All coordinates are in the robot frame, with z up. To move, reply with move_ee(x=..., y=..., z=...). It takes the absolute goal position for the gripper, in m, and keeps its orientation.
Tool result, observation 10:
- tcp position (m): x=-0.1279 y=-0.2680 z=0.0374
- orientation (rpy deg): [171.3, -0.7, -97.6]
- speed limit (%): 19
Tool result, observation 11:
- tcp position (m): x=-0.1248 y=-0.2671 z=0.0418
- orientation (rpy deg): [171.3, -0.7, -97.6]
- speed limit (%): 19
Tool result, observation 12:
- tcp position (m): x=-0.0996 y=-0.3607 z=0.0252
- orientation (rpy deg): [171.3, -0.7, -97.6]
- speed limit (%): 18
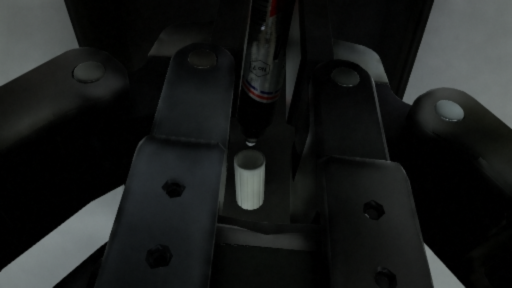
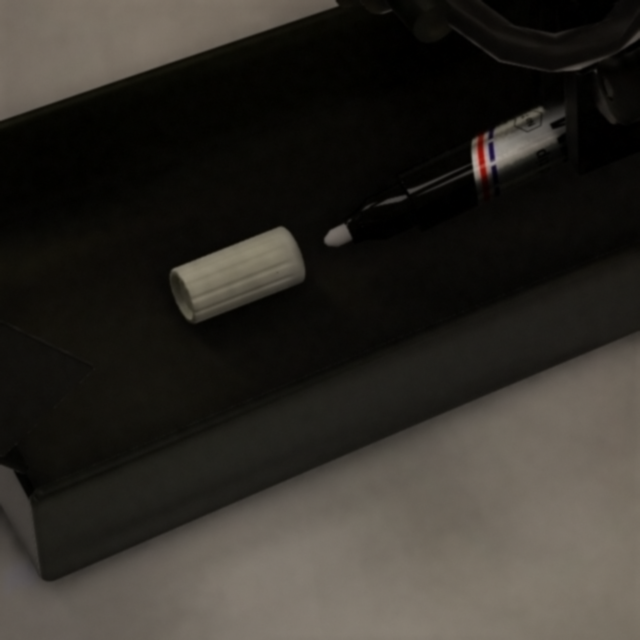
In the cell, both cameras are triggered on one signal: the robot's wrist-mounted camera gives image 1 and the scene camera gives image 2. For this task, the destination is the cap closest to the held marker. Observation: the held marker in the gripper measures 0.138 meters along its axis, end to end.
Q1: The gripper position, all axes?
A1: x=-0.0996 y=-0.3607 z=0.0252
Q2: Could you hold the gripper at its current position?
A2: move_ee(x=-0.0996, y=-0.3607, z=0.0252)
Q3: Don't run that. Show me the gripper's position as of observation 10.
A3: x=-0.1279 y=-0.2680 z=0.0374
